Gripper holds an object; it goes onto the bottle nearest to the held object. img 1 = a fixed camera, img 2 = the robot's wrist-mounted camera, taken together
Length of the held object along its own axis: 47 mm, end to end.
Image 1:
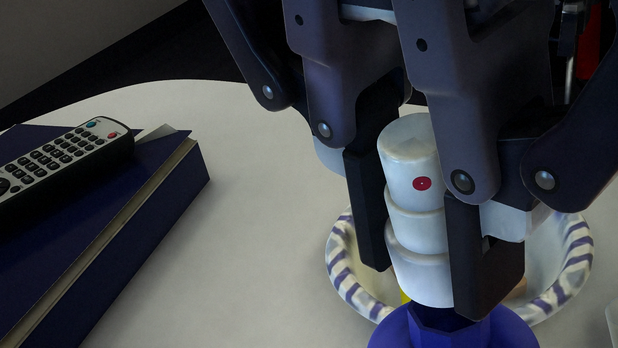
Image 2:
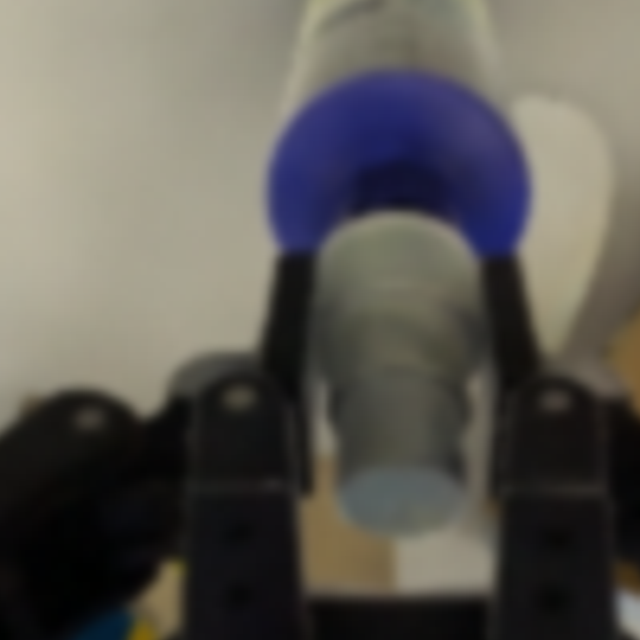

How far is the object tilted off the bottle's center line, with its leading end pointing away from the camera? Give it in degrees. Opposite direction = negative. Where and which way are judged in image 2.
-9
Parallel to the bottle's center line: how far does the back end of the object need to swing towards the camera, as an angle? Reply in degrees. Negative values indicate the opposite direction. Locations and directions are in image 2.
9
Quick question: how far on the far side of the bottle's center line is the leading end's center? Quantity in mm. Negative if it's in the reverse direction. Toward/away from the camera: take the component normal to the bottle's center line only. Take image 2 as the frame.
-1.8
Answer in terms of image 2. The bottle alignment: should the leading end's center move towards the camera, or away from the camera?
Away
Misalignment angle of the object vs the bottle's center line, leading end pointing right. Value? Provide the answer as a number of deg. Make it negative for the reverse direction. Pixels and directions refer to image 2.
1
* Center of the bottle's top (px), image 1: [447, 306]
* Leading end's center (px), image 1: [447, 267]
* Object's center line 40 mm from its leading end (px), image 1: [419, 155]
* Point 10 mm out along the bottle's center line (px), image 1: [445, 279]
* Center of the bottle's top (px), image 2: [397, 248]
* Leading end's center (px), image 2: [396, 277]
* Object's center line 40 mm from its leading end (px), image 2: [396, 462]
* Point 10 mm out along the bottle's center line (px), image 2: [398, 278]
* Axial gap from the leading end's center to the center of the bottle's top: 12.9 mm
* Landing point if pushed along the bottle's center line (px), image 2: [395, 239]
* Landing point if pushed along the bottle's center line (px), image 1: [450, 301]
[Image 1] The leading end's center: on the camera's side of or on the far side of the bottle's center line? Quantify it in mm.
Far side, 1.6 mm
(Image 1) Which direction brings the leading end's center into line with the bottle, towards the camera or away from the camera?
Towards
